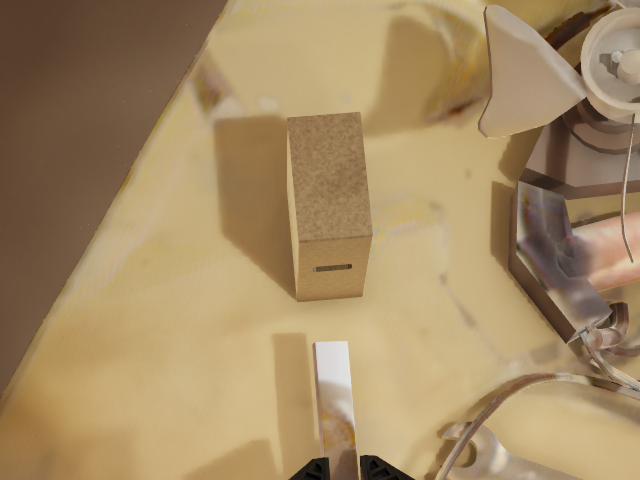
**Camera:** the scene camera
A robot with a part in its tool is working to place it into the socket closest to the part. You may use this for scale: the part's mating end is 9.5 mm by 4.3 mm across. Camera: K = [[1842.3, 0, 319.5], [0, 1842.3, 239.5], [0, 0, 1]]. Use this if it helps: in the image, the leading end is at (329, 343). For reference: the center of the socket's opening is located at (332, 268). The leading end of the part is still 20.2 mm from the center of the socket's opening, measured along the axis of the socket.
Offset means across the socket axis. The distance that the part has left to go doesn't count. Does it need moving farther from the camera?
No.
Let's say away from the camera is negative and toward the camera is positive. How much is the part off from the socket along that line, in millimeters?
-3 mm
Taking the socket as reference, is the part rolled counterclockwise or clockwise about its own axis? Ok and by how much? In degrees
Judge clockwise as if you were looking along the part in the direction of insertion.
Clockwise, 11°
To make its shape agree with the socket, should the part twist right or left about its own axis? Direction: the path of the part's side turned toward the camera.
Left
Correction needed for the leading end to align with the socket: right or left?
Right
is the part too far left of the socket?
yes
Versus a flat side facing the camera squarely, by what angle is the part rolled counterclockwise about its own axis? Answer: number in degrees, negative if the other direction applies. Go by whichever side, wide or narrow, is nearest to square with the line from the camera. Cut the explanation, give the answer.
-13
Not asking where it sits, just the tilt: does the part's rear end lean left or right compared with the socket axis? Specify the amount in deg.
0°
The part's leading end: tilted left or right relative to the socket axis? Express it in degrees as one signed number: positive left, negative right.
0
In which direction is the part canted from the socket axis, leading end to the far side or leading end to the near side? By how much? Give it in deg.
Near side, 1°
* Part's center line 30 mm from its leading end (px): (339, 452)
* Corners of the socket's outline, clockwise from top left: (312, 267), (352, 263), (351, 269), (312, 272)
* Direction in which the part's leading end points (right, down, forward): [-0.08, -0.96, 0.26]
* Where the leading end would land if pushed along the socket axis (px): (323, 271)
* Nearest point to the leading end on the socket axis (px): (339, 339)
